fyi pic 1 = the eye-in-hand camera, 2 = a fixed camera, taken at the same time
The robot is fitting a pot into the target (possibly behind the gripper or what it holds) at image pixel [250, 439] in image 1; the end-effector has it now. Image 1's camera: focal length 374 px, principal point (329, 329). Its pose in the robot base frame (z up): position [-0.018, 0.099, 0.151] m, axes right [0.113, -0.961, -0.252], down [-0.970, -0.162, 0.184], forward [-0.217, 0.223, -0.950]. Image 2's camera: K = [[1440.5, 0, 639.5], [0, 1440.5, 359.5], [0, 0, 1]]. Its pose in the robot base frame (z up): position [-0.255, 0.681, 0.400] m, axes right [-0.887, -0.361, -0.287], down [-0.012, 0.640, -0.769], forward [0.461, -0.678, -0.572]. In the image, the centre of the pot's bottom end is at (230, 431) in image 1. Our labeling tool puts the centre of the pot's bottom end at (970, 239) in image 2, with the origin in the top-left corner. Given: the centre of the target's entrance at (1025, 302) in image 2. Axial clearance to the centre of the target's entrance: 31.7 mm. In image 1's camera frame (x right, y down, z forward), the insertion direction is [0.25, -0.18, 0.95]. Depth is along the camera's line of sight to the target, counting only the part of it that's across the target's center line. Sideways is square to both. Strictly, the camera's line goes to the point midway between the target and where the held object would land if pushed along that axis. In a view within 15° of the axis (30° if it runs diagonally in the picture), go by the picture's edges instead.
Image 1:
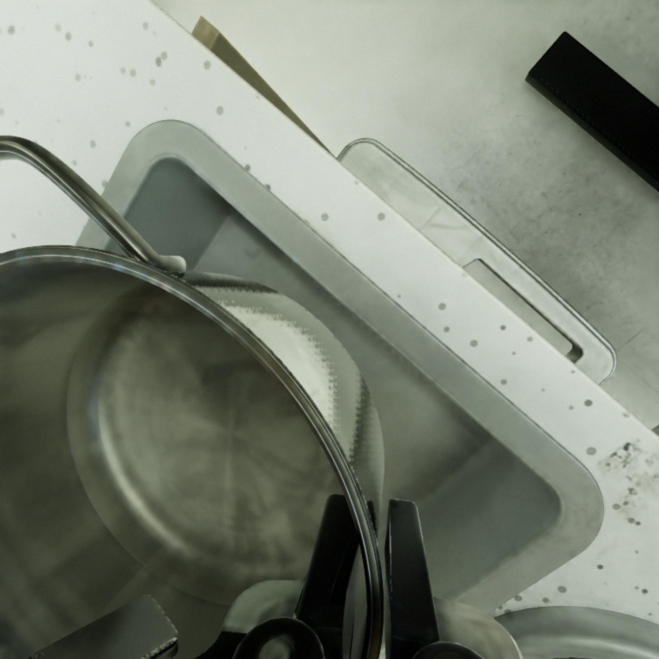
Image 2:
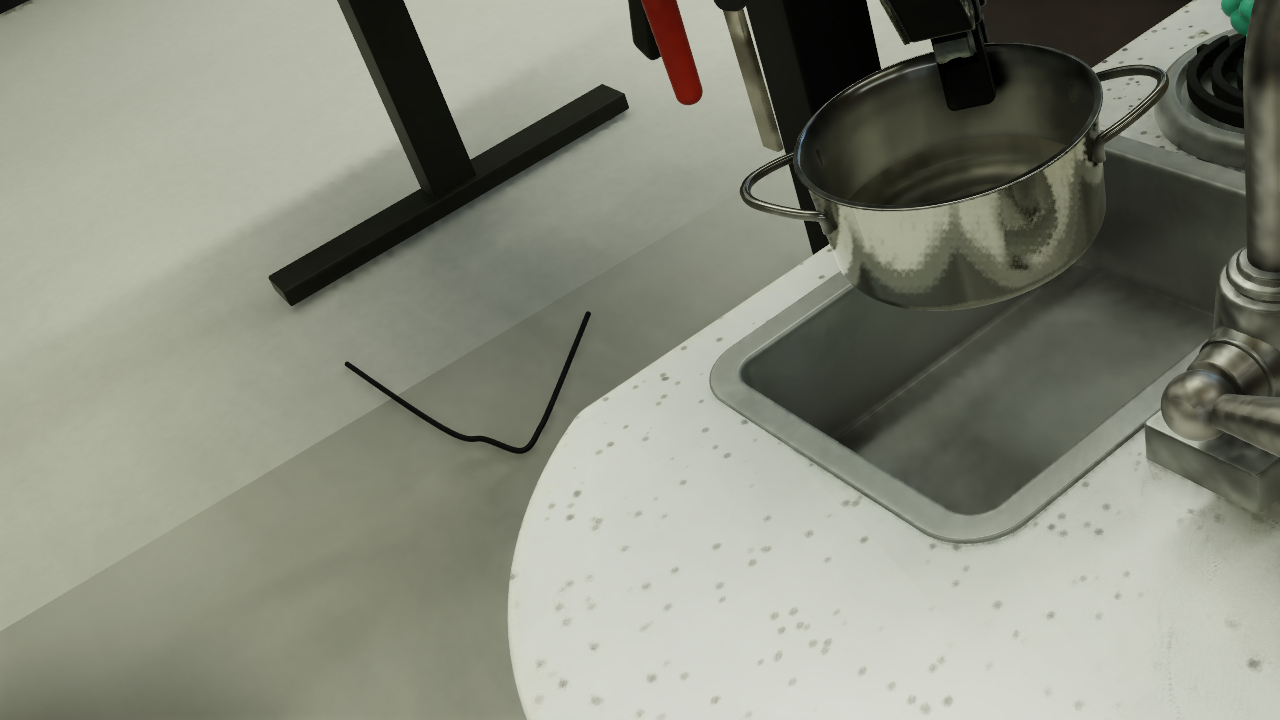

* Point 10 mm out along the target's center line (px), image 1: (240, 449)
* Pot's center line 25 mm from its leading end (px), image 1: (189, 464)
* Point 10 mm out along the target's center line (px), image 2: (1022, 284)
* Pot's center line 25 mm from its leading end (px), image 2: (959, 192)
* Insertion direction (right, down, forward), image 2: [0.29, 0.77, 0.57]
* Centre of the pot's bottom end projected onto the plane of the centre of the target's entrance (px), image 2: (981, 295)
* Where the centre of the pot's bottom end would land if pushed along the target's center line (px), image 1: (265, 400)

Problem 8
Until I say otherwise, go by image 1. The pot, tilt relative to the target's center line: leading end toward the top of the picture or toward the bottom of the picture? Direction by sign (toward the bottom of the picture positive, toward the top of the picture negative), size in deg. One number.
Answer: 1

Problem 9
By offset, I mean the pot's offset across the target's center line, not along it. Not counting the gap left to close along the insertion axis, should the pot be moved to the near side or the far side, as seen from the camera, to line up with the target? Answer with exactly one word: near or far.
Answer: far
